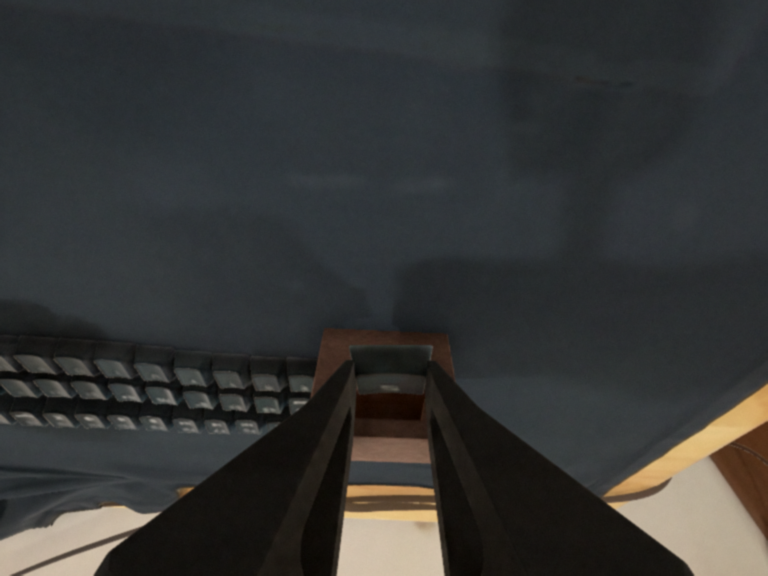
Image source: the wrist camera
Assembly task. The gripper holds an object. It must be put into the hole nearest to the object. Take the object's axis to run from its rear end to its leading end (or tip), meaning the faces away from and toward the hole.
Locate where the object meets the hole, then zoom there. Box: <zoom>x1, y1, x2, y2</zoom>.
<zoom>290, 290, 440, 440</zoom>
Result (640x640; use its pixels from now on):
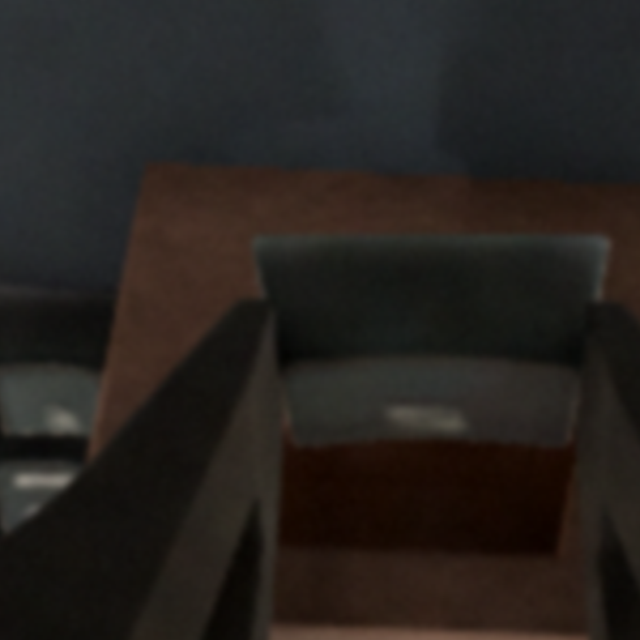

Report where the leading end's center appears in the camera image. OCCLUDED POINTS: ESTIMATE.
(429, 398)

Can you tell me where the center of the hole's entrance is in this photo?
(420, 485)

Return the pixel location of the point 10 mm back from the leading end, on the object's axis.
(429, 335)

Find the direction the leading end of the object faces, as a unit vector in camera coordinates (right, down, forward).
[0.01, 0.70, 0.72]

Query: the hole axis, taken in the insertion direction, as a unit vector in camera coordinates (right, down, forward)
[-0.05, 0.75, 0.66]

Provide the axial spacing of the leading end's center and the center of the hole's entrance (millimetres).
13.0

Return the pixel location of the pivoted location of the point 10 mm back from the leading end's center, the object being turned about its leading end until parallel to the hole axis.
(438, 326)

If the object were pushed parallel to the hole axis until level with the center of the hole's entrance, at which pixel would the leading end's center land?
(420, 480)

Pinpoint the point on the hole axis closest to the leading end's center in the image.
(430, 403)

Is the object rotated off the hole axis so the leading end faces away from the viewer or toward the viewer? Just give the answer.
Away

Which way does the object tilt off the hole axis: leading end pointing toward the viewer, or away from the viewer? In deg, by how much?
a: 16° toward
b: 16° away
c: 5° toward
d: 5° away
d

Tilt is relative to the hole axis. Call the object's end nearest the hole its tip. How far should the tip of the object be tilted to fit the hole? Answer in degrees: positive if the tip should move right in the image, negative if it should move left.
-3°

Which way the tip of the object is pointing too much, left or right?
It points too much to the right.
